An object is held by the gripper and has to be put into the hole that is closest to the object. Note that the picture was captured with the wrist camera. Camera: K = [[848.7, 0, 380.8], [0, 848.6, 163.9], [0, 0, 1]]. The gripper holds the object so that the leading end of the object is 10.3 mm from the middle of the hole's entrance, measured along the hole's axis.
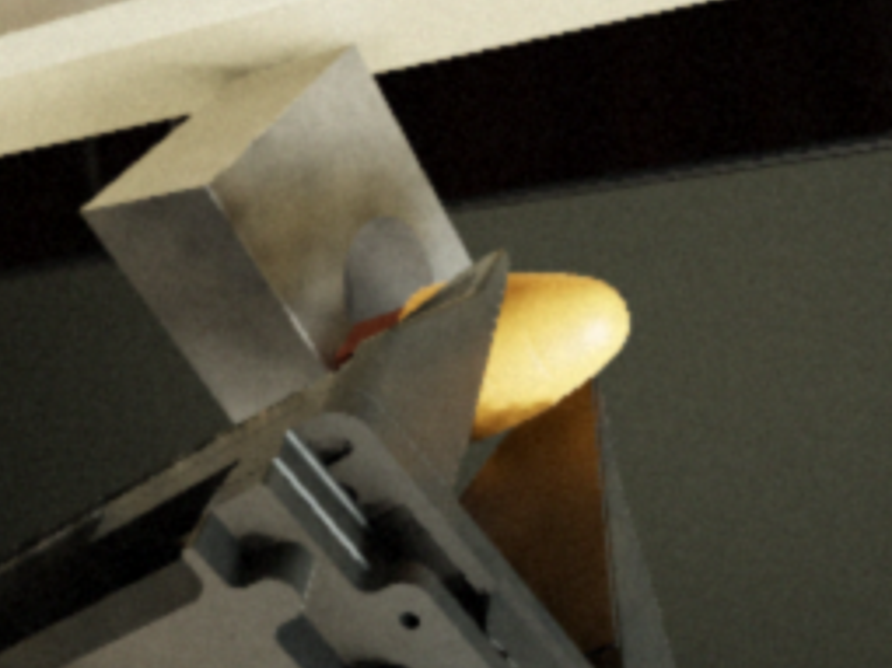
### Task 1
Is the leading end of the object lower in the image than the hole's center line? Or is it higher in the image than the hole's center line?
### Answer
lower
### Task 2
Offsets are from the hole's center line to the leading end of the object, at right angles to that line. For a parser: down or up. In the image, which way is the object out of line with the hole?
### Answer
down
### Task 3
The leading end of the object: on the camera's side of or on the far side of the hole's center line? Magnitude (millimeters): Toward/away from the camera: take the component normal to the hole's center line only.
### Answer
camera's side, 19 mm
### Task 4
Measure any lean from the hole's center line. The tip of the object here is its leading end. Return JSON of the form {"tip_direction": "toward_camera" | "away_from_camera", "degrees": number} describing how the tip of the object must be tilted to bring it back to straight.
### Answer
{"tip_direction": "toward_camera", "degrees": 4}
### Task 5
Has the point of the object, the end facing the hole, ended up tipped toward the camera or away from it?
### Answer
Away from it
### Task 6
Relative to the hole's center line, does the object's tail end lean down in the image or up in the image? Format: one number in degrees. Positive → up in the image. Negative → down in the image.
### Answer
13
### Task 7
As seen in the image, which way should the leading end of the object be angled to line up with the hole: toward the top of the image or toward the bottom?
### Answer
top
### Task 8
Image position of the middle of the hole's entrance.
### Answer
(391, 286)
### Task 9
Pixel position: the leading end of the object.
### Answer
(379, 383)
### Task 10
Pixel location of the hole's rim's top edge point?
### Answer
(389, 215)
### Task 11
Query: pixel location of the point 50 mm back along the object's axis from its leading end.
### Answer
(542, 332)
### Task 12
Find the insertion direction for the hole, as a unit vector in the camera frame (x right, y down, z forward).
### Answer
[-0.77, 0.15, 0.63]
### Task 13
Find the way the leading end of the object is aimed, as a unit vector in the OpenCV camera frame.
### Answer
[-0.69, 0.38, 0.61]
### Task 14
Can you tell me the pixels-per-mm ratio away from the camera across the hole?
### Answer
2.3
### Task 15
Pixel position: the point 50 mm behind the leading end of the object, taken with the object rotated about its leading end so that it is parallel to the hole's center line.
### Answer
(560, 387)
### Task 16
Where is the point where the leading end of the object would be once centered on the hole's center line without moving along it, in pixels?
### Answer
(421, 284)
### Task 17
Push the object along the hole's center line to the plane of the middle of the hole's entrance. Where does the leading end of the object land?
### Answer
(348, 383)
